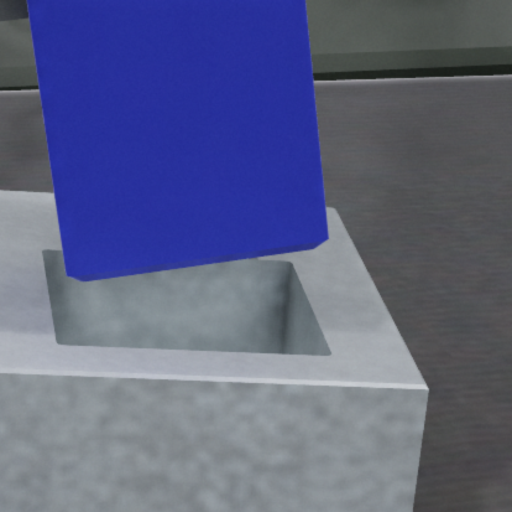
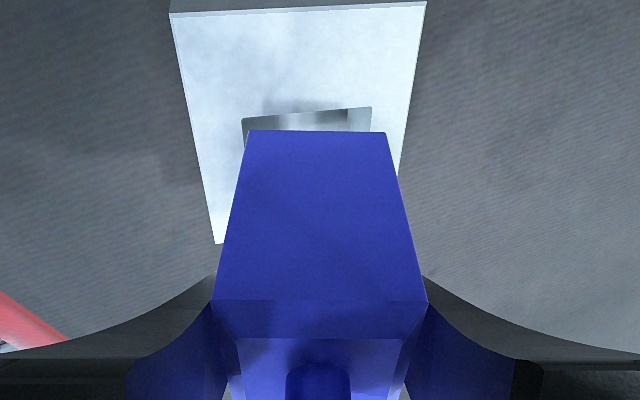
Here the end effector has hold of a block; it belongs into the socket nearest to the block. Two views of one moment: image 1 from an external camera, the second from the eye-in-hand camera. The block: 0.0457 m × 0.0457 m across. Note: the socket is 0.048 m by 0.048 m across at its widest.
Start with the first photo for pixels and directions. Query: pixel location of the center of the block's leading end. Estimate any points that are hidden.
[187, 225]
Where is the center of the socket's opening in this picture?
[181, 300]
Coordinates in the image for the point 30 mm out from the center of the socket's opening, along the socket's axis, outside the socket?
[196, 142]
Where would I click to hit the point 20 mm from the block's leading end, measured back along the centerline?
[174, 120]
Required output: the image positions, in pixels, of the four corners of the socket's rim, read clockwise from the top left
[41, 249], [291, 261], [332, 356], [56, 344]
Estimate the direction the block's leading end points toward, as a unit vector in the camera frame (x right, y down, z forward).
[0.10, 0.92, 0.37]
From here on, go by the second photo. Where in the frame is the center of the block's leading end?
[316, 182]
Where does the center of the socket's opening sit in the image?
[308, 166]
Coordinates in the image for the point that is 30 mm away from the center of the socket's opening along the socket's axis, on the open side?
[325, 217]
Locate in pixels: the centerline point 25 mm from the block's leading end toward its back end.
[316, 229]
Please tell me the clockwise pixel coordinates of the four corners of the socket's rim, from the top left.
[240, 118], [372, 106], [362, 204], [252, 219]
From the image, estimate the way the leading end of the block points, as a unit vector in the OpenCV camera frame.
[-0.01, -0.65, 0.76]
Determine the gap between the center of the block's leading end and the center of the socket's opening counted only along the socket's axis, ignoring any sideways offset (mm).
13.5
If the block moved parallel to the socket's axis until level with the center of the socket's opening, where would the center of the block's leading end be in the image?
[308, 161]
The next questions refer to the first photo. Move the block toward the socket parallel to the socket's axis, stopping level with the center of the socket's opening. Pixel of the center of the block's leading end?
[180, 295]
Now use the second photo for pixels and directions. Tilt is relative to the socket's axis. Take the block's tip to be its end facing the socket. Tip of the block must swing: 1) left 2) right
1
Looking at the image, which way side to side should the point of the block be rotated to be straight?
Left
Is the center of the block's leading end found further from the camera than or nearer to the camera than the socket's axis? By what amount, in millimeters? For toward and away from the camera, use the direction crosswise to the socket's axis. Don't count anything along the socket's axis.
2.4 mm nearer
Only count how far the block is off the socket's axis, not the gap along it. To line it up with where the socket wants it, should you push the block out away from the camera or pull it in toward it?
Push out
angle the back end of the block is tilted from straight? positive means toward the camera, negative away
+3°
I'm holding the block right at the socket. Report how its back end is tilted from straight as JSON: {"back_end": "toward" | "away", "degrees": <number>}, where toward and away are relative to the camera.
{"back_end": "toward", "degrees": 3}
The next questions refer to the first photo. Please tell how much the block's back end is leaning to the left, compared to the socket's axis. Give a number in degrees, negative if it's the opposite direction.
12
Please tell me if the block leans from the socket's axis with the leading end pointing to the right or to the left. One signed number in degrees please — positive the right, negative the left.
12
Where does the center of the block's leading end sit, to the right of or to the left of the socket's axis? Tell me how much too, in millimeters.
0.2 mm left
